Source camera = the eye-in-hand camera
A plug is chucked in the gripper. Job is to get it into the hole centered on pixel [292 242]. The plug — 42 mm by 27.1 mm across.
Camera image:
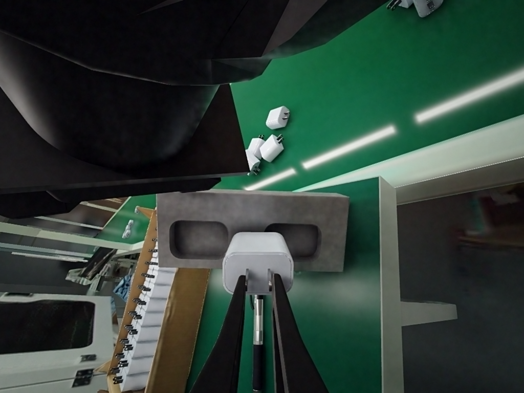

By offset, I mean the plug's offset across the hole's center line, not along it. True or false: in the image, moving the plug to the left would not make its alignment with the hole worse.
False

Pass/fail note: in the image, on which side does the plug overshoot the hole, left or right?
Left

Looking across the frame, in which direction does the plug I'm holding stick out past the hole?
To the left.

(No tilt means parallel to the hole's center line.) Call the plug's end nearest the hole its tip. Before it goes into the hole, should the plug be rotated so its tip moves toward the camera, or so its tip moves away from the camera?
It should be rotated so its tip moves toward the camera.
